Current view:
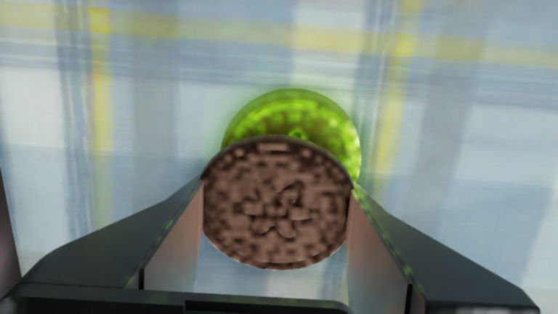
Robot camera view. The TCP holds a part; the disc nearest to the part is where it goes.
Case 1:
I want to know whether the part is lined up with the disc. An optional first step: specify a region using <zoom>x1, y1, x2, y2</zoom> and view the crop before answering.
<zoom>140, 14, 440, 314</zoom>
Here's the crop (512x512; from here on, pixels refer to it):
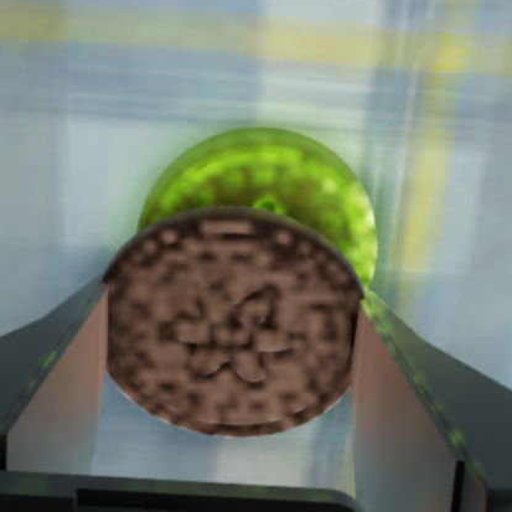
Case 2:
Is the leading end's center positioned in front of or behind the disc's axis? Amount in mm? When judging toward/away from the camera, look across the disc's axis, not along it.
6.1 mm behind
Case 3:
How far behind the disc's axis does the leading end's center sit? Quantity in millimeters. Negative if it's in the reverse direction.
6.1
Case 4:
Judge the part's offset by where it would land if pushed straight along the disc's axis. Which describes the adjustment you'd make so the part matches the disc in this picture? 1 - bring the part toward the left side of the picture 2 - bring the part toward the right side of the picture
2
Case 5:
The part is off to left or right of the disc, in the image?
Left
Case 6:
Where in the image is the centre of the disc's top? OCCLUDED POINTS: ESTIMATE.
(256,259)
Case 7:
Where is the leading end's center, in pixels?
(231,316)
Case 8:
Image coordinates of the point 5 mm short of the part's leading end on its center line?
(230,331)
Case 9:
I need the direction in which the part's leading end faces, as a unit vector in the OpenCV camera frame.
[0.03, -0.45, 0.89]
